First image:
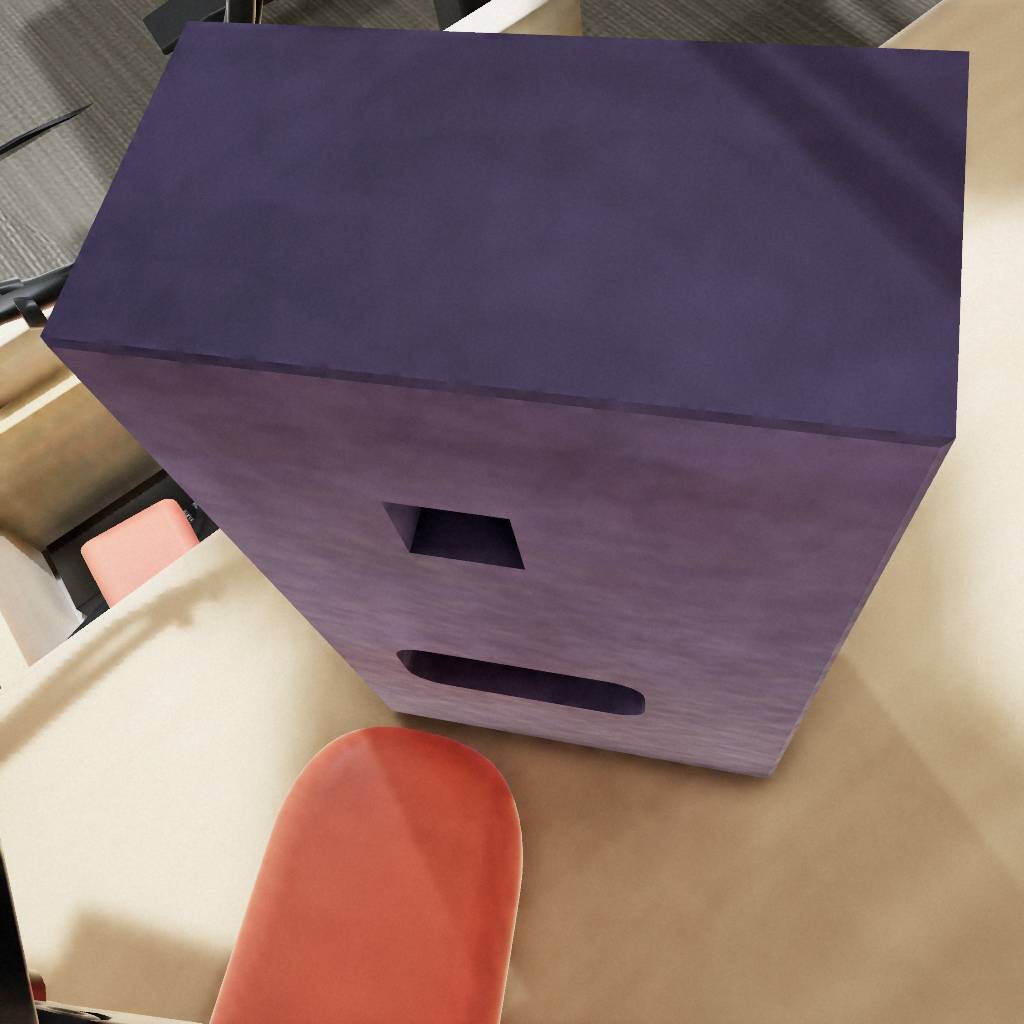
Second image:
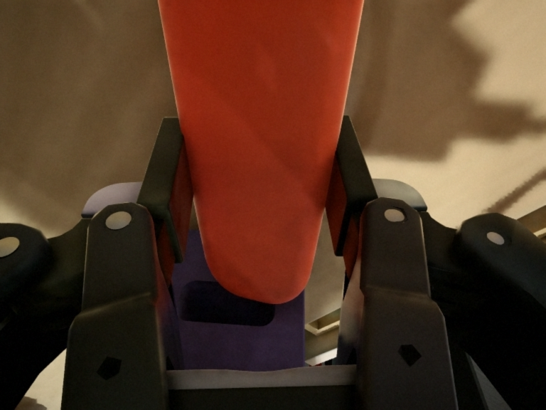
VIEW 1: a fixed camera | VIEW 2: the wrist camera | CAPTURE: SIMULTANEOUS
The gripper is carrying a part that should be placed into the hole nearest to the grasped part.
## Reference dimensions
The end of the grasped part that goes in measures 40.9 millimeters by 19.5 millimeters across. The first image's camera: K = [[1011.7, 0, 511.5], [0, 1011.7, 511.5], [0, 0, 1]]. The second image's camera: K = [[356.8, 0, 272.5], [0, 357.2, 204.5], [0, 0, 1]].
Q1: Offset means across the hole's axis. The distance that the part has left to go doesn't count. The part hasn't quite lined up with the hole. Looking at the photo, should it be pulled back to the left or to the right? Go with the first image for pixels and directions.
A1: It should be pulled back to the right.
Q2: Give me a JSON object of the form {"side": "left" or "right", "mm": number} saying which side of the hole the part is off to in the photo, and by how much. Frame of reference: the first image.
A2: {"side": "left", "mm": 13.5}
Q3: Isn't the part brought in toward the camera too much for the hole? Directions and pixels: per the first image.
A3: No
